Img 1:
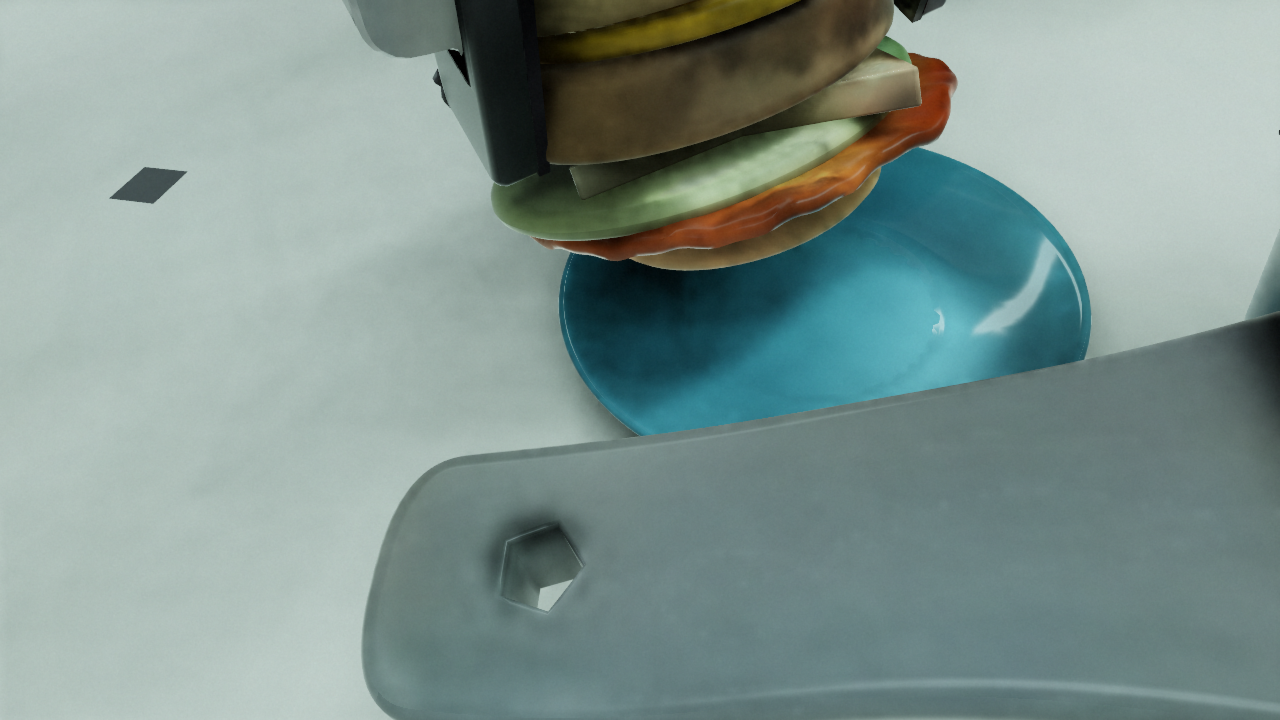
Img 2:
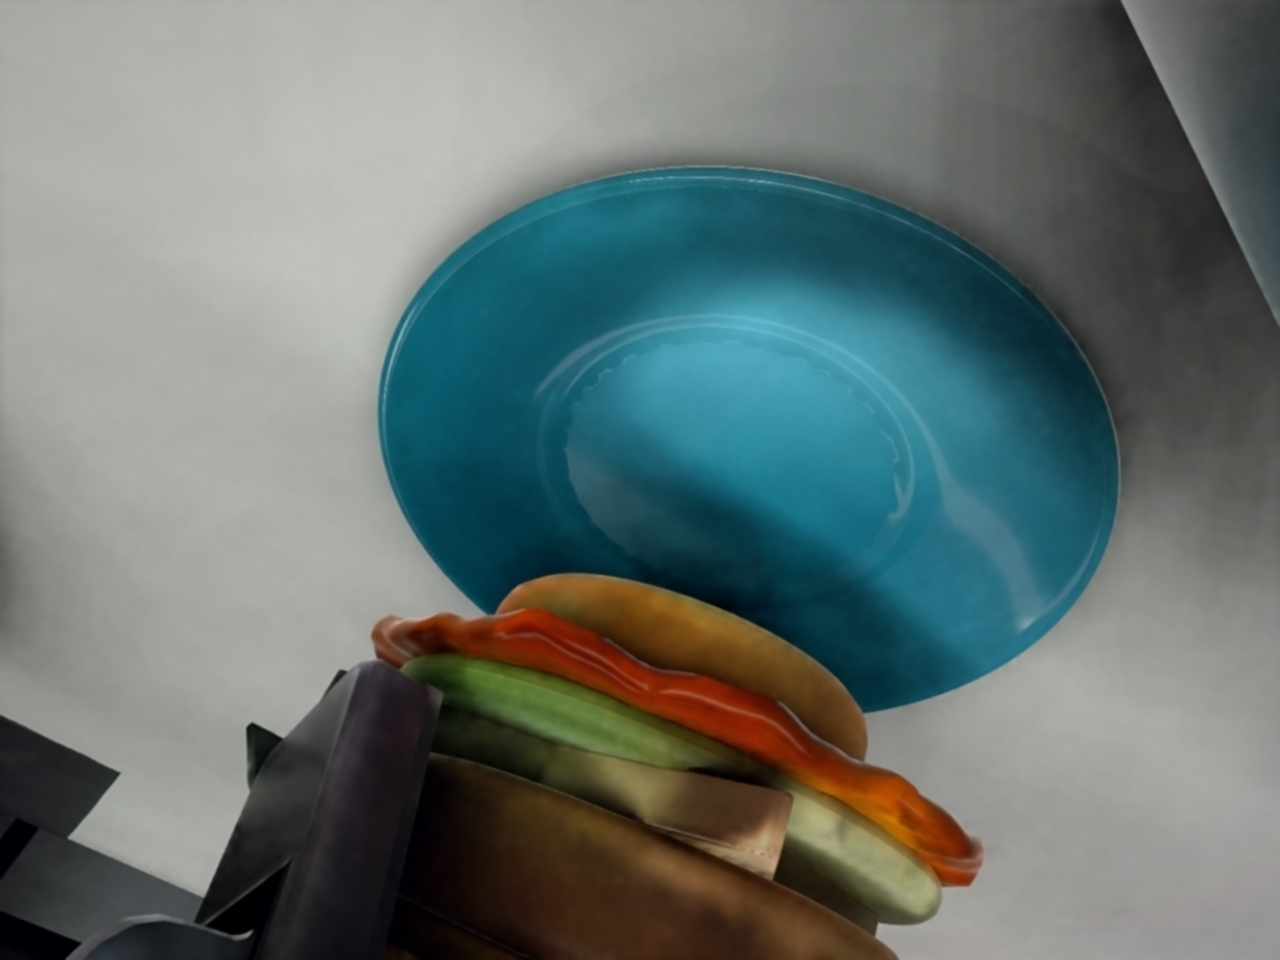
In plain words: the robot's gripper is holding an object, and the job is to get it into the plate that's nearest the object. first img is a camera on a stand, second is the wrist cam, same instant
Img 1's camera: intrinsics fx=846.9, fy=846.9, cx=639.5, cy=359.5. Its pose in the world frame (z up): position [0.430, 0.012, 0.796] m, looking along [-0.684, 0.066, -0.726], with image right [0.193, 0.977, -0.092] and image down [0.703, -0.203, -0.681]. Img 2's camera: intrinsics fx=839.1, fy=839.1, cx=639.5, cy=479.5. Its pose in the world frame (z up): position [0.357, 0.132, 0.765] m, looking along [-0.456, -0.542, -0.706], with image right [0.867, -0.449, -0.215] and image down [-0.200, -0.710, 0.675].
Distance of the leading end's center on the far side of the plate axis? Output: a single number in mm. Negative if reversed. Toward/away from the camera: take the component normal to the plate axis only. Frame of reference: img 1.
+3.7

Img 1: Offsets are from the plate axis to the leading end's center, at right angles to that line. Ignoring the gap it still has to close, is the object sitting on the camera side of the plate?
No

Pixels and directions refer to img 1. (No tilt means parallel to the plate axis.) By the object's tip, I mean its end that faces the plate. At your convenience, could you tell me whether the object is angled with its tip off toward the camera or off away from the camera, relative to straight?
Toward

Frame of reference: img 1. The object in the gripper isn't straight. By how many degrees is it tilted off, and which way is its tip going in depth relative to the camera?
11°, tip toward the camera

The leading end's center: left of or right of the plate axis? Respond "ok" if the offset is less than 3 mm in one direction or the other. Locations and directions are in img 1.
left

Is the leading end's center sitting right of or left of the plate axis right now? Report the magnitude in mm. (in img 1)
left, 12.8 mm
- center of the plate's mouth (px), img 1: (808, 275)
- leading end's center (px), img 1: (743, 203)
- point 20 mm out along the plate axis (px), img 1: (814, 190)
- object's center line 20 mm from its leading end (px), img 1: (717, 101)
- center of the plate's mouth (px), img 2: (717, 524)
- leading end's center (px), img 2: (683, 660)
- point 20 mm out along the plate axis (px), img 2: (693, 640)
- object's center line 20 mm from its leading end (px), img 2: (633, 803)
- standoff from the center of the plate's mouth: 14.3 mm
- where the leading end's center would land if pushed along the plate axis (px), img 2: (700, 582)
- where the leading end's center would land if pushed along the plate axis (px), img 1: (743, 261)

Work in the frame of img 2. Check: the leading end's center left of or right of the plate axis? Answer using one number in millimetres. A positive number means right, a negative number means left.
-0.7

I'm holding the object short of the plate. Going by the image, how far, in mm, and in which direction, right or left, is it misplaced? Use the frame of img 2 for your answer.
0.7 mm, left
